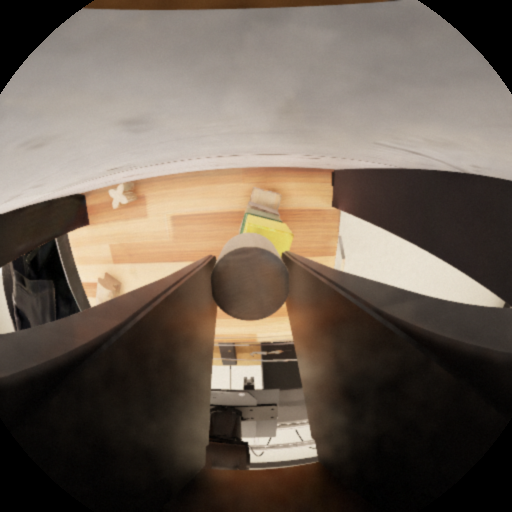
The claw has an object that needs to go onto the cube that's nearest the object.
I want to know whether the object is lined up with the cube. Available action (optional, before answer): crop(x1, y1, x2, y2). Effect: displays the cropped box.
crop(180, 200, 310, 330)
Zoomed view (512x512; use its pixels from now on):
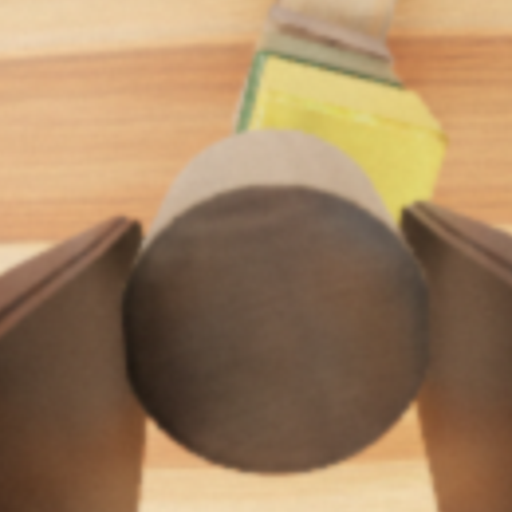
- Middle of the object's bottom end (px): (272, 242)
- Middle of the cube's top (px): (333, 203)
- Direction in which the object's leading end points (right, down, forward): [-0.04, -0.26, 0.96]
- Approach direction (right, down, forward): [-0.02, -0.36, 0.93]
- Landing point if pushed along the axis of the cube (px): (273, 181)
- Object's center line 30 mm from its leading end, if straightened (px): (269, 372)
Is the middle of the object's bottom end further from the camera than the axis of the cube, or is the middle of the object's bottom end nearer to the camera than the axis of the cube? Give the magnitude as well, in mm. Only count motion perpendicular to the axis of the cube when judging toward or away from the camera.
Nearer, 4.3 mm
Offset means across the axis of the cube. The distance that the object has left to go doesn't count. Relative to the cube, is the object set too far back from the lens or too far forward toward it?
Too far forward toward the lens, 4.3 mm.
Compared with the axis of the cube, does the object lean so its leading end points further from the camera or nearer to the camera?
Further
